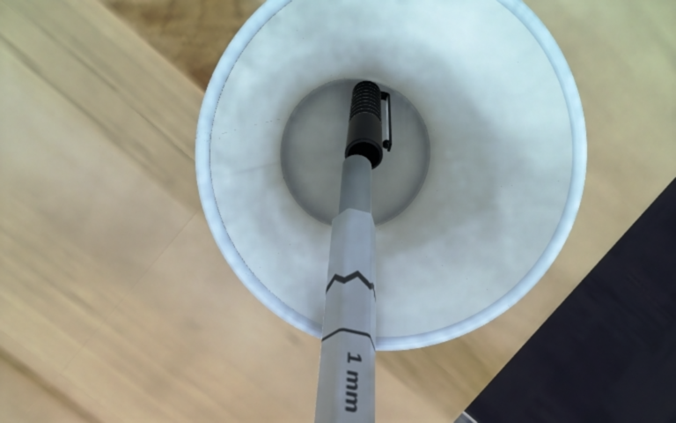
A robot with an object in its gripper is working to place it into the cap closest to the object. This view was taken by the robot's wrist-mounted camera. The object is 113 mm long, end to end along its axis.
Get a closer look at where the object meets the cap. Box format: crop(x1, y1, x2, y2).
crop(300, 100, 450, 250)
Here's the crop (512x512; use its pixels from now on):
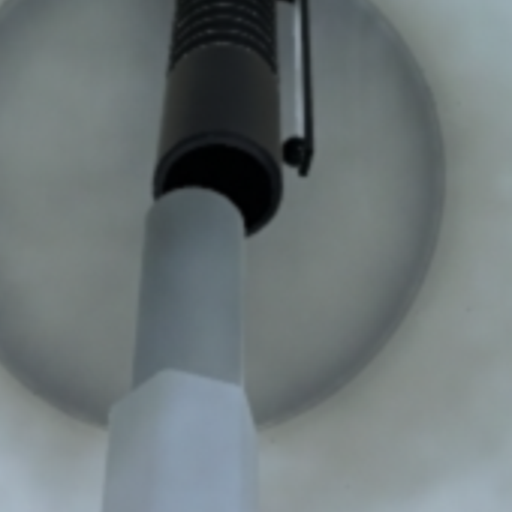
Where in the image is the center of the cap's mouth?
[217, 191]
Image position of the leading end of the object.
[193, 229]
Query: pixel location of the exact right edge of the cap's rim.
[272, 194]
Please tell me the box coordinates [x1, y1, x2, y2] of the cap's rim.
[163, 144, 272, 236]
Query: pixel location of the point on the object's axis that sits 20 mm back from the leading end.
[187, 371]
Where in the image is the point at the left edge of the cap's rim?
[162, 188]
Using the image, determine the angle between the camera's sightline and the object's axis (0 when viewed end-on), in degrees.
34.3
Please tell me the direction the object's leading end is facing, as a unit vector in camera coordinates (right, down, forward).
[0.05, -0.63, 0.77]
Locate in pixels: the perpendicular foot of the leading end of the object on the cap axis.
[214, 261]
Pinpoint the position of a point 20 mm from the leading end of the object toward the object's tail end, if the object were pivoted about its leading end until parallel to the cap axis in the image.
[185, 368]
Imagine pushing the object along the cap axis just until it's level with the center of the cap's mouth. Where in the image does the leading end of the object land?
[198, 160]
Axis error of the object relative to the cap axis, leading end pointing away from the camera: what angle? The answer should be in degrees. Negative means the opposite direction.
-0.9
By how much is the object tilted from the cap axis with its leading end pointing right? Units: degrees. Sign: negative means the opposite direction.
-0.5
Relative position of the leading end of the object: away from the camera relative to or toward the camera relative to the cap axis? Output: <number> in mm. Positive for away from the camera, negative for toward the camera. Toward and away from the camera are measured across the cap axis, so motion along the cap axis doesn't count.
-3
